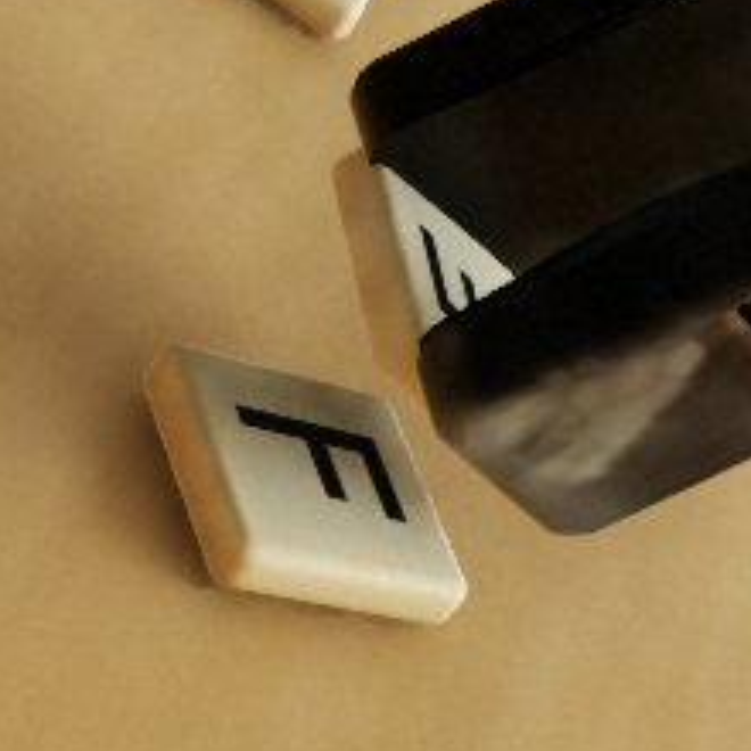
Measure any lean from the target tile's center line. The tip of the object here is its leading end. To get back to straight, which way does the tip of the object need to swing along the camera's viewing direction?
Away from the camera
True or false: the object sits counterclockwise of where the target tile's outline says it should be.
False.
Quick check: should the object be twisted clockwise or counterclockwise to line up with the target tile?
counterclockwise
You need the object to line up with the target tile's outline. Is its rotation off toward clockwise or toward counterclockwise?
It's off toward clockwise.
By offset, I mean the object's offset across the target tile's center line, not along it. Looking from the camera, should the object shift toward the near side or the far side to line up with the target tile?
Near side
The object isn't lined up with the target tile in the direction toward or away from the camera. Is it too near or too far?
Too far
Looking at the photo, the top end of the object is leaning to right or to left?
right
